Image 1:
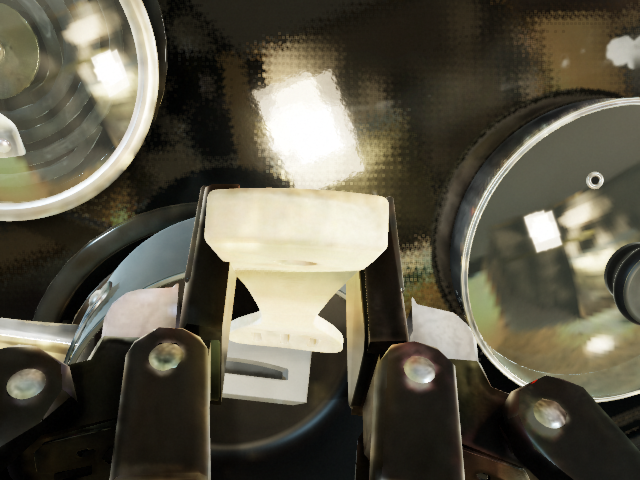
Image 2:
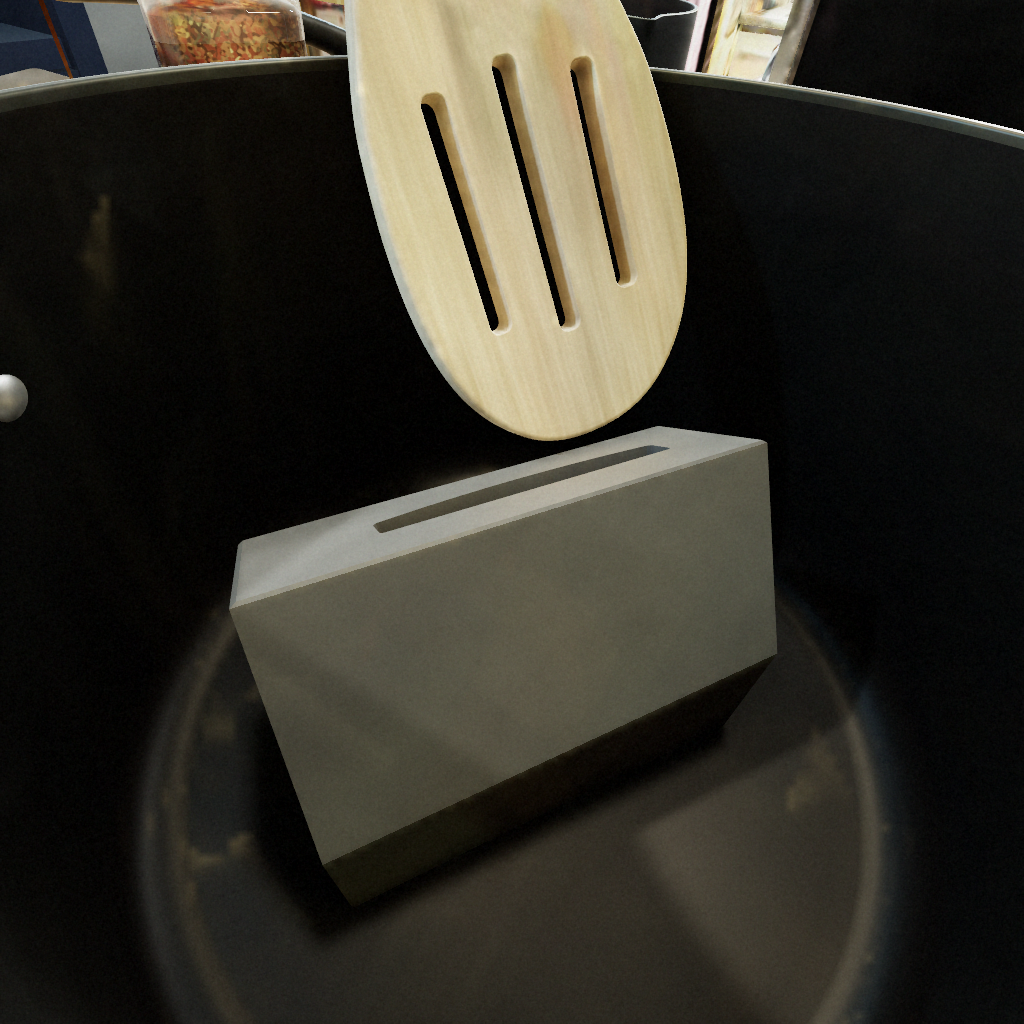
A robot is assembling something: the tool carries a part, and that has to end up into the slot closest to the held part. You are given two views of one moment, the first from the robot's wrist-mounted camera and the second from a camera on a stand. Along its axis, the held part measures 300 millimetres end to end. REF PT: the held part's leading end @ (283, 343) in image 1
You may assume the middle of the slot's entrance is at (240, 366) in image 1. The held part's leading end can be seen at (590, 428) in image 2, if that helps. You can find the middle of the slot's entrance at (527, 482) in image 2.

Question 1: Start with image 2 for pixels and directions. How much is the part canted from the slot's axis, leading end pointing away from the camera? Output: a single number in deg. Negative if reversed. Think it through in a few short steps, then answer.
If it were straight, the part would be seen about 79° from end-on
It's seen about 72° from end-on
Its back end leans 79 - 72 = 7° toward the camera, so its leading end points away from the camera
Answer: 7
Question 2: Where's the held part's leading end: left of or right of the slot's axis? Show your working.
Leading end at (590, 428), slot at (527, 482)
Gap along the axis ≈ 3.2 mm
Pushed straight in, it lands at (592, 443)
Its miss has a component of 69.6 px right
Scale that way ≈ 5.21 px/mm
Offset = 69.6 / 5.21 = 13.4 mm
Answer: right
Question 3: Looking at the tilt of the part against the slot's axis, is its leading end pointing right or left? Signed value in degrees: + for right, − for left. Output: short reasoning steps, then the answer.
Leading end at (590, 428)
50 mm back along its center line: (525, 162)
If it were straight, that would be at (553, 160)
The difference has a component of 28.8 px left
At about 5.64 px/mm, that's 28.8 / 5.64 = 5.1 mm
Its back end leans asin(5.1 / 50) = 6° that way, so its leading end points right
Answer: 6
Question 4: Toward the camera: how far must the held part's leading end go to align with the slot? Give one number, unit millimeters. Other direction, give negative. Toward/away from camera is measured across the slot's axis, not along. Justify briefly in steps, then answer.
Leading end at (590, 428), slot at (527, 482)
Gap along the axis ≈ 3.2 mm
Pushed straight in, it lands at (592, 443)
Its miss has a component of 28.5 px away from the camera
Scale that way ≈ 1.21 px/mm
Offset = 28.5 / 1.21 = 23.6 mm
Answer: 23.6
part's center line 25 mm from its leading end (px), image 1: (284, 339)
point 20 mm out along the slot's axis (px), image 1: (243, 363)
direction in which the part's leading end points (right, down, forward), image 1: [-0.06, 0.21, 0.98]
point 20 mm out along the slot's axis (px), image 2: (507, 367)
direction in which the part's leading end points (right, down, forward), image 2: [0.28, 0.87, 0.40]
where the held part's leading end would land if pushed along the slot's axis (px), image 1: (282, 343)
